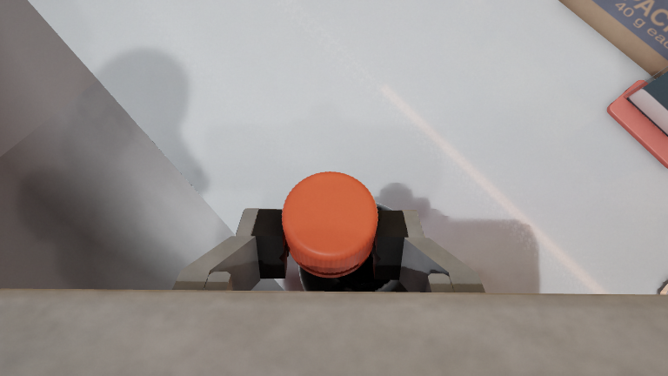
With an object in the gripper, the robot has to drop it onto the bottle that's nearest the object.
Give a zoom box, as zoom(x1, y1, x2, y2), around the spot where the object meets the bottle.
zoom(210, 130, 410, 330)
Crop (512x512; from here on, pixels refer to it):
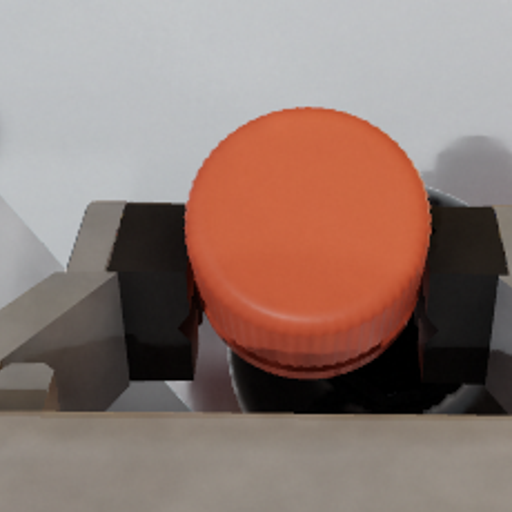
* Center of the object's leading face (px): [308, 267]
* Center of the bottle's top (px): [403, 316]
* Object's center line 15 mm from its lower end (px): [308, 230]
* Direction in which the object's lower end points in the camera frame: [0.00, 0.41, 0.91]
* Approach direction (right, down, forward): [0.02, 0.22, 0.97]

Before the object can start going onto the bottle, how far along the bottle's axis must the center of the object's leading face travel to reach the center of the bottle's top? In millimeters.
Hard to tell from nearly end-on: probably 0 to 16 mm. A look from the side would help.
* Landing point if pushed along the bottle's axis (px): [310, 273]
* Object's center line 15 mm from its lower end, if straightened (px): [305, 253]

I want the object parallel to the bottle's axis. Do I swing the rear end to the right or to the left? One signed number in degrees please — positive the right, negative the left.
-1

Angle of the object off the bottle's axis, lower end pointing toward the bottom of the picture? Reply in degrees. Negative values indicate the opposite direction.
11

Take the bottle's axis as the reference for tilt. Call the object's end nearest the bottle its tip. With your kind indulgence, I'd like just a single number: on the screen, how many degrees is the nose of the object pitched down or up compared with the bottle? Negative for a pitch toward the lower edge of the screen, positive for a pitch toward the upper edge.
-11°

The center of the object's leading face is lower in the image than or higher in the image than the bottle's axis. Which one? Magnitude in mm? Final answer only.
6.0 mm higher

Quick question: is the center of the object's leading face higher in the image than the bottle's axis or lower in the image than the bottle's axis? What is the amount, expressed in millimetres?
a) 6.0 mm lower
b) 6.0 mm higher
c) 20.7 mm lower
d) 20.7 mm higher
b
